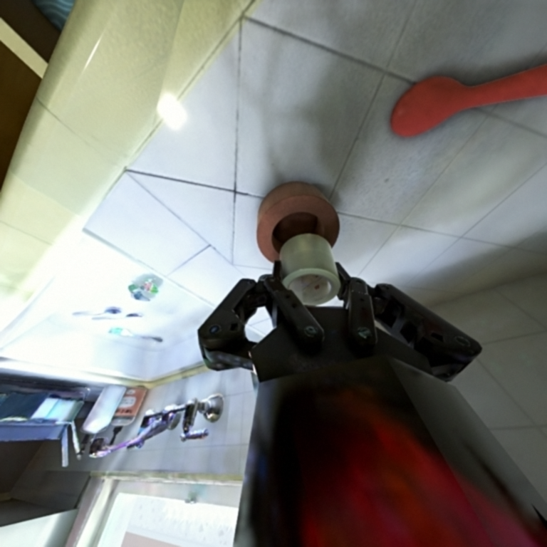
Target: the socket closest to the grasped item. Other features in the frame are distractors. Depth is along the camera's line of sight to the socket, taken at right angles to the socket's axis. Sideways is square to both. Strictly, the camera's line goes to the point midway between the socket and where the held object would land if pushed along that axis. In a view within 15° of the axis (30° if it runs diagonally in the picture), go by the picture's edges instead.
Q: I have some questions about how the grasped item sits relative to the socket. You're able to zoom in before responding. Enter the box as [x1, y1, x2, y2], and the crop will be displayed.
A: [240, 190, 390, 340]
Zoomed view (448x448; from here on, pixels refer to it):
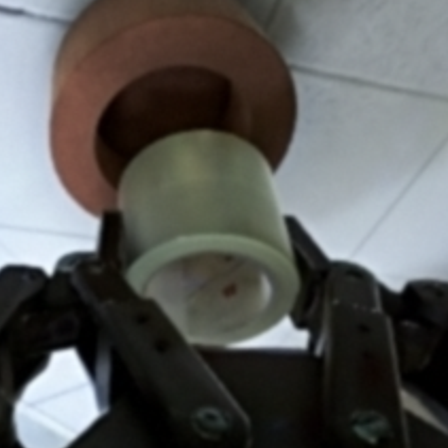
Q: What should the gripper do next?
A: Swing the grasped item's back end 6.6° to the right, pivoting on its leading end. Shift the grasped item 1.8 mm to the left and 18.3 mm nearer to the camera. Then push it straight in.
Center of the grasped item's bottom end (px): x=193, y=195
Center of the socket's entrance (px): x=172, y=143
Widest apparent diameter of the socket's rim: 162 px
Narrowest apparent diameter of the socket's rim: 134 px
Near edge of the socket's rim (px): x=149, y=71
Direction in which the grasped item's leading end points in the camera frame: [0.05, -0.73, 0.68]
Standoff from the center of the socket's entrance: 10.1 mm
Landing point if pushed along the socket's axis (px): x=188, y=179
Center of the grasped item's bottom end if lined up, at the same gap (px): x=176, y=158
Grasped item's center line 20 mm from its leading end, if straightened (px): x=204, y=231
